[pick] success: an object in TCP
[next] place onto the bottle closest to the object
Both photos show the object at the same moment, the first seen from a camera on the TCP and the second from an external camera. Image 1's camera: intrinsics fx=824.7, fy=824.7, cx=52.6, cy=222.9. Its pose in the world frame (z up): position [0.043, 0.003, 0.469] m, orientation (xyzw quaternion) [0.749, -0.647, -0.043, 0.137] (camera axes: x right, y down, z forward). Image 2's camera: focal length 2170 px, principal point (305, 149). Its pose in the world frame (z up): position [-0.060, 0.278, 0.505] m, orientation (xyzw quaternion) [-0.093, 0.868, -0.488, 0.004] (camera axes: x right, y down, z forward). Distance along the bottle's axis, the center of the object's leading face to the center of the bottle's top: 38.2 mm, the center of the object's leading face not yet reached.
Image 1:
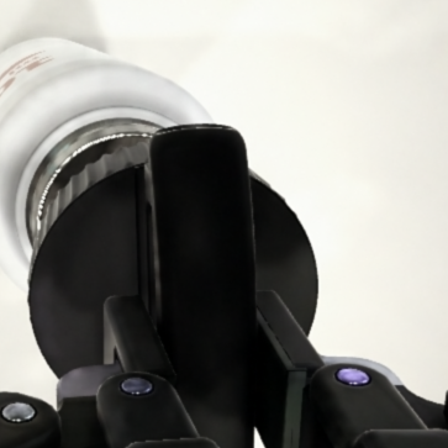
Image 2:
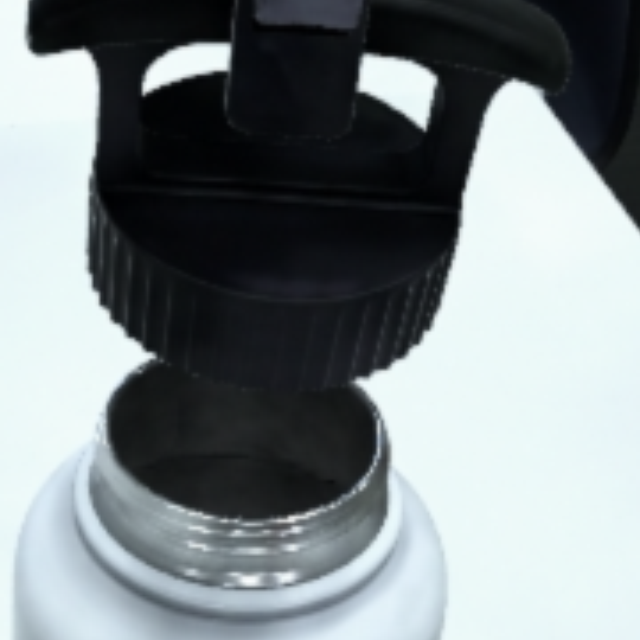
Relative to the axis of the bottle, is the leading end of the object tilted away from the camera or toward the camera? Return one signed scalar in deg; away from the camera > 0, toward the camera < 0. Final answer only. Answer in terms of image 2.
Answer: 6
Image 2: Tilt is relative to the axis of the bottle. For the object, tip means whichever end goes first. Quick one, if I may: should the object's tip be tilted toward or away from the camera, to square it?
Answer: Toward
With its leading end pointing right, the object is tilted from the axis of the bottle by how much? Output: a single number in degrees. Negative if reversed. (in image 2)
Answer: -3
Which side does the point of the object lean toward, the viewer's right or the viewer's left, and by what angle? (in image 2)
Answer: The viewer's left, 3°
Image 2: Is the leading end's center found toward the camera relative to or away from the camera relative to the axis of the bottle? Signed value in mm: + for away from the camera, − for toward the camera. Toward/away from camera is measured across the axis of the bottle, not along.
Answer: 0.6
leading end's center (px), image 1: (160, 267)
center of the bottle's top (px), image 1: (129, 224)
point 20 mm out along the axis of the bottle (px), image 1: (143, 242)
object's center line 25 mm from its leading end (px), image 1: (175, 305)
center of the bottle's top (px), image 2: (244, 426)
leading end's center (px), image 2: (265, 268)
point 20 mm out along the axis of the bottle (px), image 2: (251, 346)
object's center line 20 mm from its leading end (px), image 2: (277, 186)
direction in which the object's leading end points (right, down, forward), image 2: [-0.13, 0.79, 0.60]
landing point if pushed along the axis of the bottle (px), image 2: (250, 425)
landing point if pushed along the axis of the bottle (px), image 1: (131, 228)
